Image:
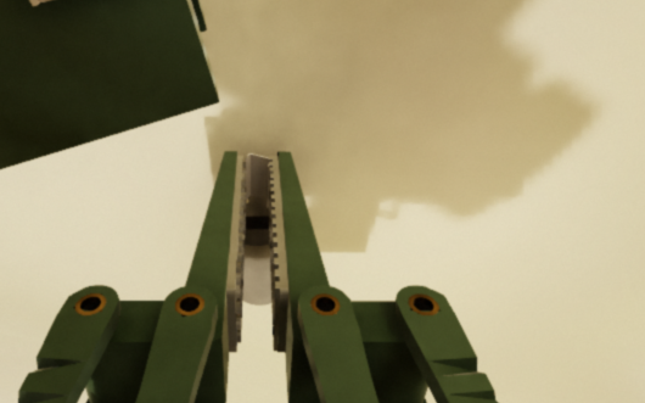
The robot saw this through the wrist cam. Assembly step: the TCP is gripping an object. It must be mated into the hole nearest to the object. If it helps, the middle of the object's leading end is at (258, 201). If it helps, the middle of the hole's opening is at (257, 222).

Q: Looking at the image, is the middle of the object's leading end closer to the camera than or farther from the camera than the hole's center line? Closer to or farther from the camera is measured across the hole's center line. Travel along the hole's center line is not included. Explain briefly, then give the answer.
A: Leading end at (258, 201), hole at (257, 222)
Gap along the axis ≈ 3.3 mm
Pushed straight in, it lands at (258, 207)
Its miss has a component of 15.2 px farther from the camera
Scale that way ≈ 1.85 px/mm
Offset = 15.2 / 1.85 = 8.2 mm
=> Farther
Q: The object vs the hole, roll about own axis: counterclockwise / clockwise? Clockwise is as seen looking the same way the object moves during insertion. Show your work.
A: Across its leading end, its midline runs from (247, 197) to (269, 204)
Matched to the hole, that would run from (246, 200) to (270, 201)
So it's rolled about 23° clockwise
=> Clockwise
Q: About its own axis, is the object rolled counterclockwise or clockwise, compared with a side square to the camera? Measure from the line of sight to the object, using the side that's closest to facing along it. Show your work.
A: Across its leading end, its midline runs from (247, 197) to (269, 204)
Square to the camera, that would run from (246, 200) to (270, 201)
So it's rolled about 23° clockwise
=> Clockwise
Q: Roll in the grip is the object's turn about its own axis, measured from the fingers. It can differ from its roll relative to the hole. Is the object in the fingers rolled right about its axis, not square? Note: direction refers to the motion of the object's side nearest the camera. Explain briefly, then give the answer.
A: Across its leading end, its midline runs from (247, 197) to (269, 204)
Square in the fingers, that would run from (246, 200) to (270, 201)
So it's rolled about 23° left
=> No
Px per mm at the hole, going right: 2.7
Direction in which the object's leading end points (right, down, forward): [-0.01, 0.77, 0.63]
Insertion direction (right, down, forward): [0.03, 0.76, 0.65]
